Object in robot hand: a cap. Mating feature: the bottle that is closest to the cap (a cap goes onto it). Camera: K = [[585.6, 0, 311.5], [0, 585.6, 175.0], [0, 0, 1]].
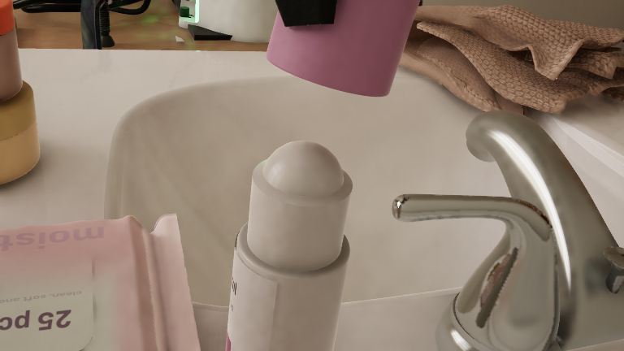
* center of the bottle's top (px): (307,145)
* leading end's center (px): (327,74)
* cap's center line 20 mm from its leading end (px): (348,4)
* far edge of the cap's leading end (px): (327,63)
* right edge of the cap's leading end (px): (388,92)
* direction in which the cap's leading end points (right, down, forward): [-0.28, 0.90, 0.34]
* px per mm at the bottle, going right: 3.4
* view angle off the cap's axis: 80 deg
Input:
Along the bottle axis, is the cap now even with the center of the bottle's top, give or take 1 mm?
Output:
no
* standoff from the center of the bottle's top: 20 mm
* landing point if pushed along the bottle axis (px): (318,136)
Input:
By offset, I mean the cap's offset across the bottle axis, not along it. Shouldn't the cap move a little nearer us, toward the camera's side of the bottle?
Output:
Yes
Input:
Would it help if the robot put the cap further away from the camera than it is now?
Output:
No
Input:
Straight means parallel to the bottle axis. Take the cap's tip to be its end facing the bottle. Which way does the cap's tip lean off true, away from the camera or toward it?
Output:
Toward
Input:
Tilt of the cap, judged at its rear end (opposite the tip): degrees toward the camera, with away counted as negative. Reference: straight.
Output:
-9°
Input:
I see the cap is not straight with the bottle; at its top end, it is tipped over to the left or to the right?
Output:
It is tipped to the right.
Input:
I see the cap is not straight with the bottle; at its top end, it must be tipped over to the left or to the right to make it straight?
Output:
It must be tipped to the left.
